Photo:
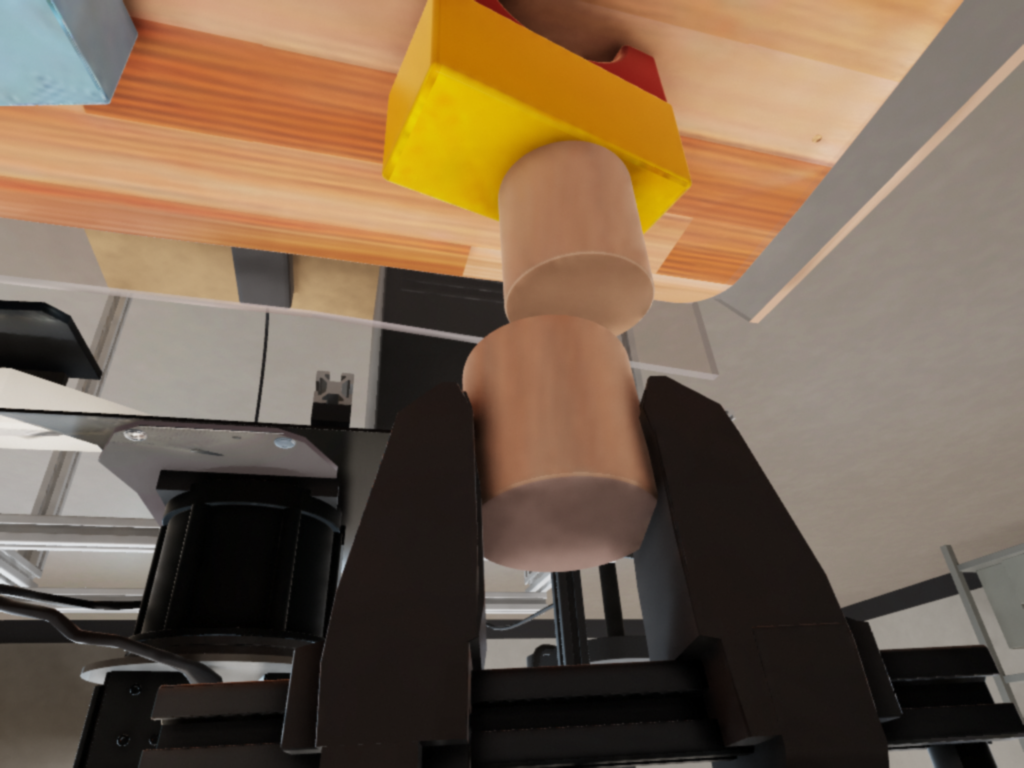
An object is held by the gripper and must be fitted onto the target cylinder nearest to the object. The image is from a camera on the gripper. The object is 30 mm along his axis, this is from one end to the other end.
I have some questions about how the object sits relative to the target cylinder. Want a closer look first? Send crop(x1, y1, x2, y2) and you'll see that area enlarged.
crop(310, 100, 740, 530)
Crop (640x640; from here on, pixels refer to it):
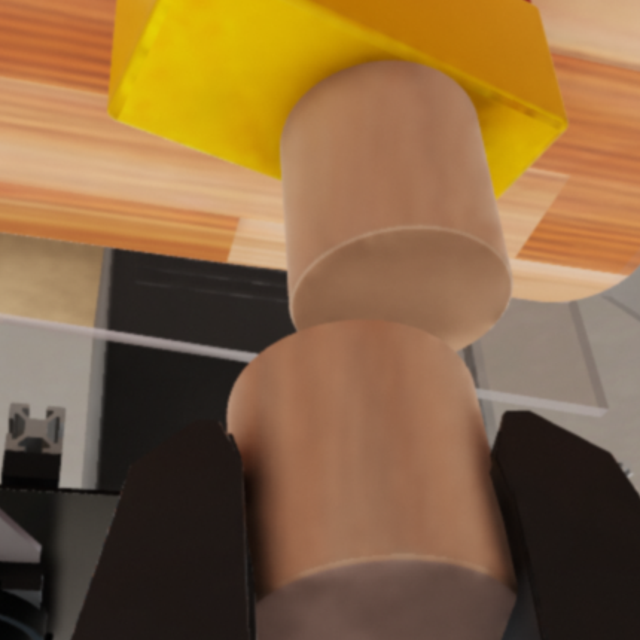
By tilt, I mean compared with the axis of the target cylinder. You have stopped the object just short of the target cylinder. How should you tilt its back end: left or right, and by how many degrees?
Left, 1.6°
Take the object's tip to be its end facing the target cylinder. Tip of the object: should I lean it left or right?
Right.
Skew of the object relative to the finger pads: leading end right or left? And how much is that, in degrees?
0.2° left
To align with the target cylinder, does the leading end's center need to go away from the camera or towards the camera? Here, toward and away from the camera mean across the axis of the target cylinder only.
away
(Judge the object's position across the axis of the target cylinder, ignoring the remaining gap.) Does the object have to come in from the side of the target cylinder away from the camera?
No
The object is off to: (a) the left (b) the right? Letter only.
a
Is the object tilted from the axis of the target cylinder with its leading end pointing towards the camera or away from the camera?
away
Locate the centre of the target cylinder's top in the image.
(401, 305)
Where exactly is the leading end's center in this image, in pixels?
(350, 407)
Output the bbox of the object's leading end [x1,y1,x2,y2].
[227, 316, 474, 482]
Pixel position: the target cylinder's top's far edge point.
(405, 368)
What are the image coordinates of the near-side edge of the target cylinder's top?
(395, 228)
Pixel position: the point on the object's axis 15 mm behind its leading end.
(363, 510)
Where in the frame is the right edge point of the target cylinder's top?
(515, 291)
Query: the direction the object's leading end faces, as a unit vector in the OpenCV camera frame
[-0.06, -0.75, 0.66]
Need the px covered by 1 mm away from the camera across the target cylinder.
4.8
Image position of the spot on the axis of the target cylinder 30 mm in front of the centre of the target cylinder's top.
(430, 517)
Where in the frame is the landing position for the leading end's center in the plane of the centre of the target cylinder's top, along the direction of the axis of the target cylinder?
(340, 302)
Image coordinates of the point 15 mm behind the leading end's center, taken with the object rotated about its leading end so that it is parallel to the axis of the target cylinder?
(361, 522)
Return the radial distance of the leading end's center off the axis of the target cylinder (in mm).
7.9
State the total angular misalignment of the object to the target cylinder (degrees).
9.8
